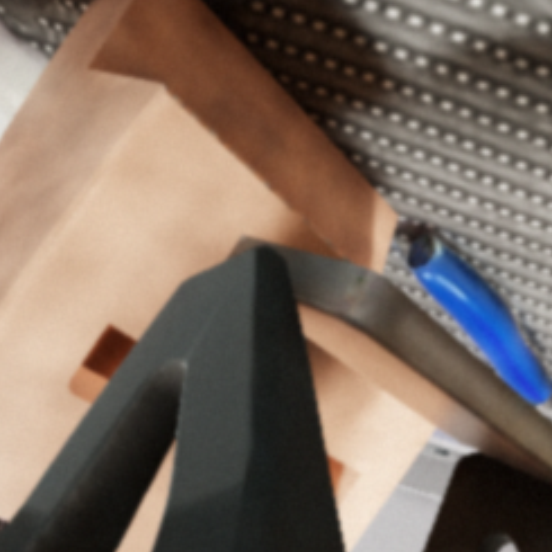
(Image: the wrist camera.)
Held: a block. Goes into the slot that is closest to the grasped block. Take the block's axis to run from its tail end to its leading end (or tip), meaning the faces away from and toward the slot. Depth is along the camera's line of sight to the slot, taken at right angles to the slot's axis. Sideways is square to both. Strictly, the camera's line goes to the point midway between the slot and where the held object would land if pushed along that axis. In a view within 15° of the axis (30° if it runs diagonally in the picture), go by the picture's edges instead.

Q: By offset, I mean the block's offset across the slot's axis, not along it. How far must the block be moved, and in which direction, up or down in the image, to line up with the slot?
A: 21.3 mm down

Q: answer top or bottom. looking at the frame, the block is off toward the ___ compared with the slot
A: top

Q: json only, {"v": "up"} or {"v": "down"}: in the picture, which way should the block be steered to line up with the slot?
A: {"v": "down"}

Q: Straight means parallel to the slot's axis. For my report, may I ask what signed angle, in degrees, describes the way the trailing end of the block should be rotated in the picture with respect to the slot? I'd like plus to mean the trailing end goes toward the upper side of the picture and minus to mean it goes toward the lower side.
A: -5°

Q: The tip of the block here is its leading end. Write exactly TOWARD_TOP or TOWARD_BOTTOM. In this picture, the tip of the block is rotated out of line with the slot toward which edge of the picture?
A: TOWARD_BOTTOM

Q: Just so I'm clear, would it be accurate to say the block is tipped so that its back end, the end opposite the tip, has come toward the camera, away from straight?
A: Yes

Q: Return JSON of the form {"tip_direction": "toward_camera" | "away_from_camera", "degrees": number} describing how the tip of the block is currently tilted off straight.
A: {"tip_direction": "away_from_camera", "degrees": 7}

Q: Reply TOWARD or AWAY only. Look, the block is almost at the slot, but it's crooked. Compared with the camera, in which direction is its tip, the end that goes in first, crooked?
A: AWAY
